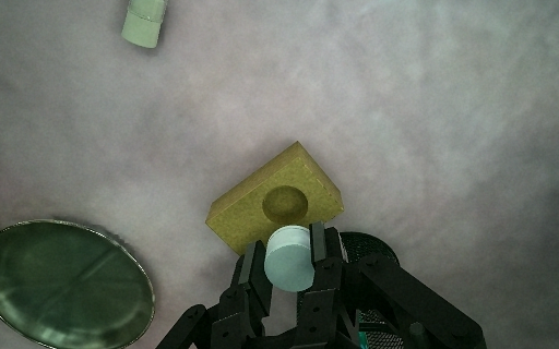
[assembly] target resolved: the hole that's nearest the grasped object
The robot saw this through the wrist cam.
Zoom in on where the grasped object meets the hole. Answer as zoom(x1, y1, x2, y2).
zoom(220, 170, 380, 330)
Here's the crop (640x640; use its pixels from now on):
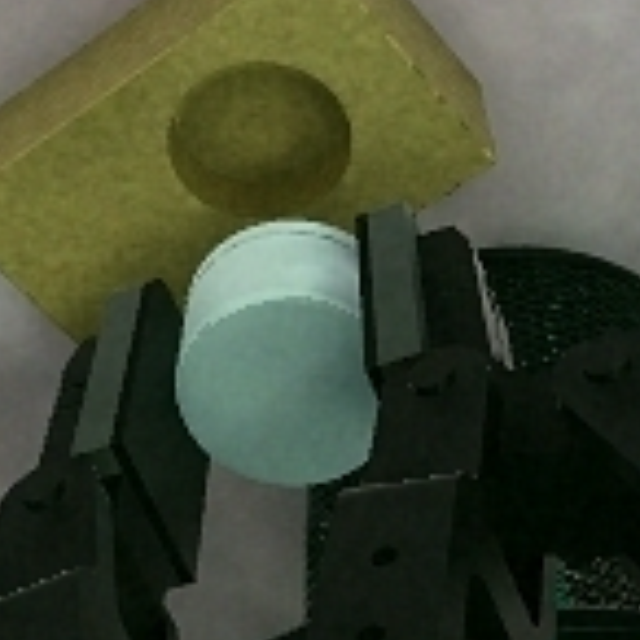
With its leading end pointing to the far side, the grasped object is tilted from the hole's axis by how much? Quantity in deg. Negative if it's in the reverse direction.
+7
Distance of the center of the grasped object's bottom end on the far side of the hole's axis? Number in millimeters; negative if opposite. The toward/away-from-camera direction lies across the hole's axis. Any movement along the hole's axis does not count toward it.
0
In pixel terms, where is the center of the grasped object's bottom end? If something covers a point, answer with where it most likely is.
(294, 316)
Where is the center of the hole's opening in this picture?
(259, 142)
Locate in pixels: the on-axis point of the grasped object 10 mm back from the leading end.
(291, 354)
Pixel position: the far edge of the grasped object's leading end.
(292, 409)
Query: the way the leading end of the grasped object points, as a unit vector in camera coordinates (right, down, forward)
[0.07, -0.33, 0.94]
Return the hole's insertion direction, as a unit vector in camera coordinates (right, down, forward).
[0.02, -0.45, 0.90]
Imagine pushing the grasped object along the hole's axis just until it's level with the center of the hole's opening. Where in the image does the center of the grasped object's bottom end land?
(292, 140)
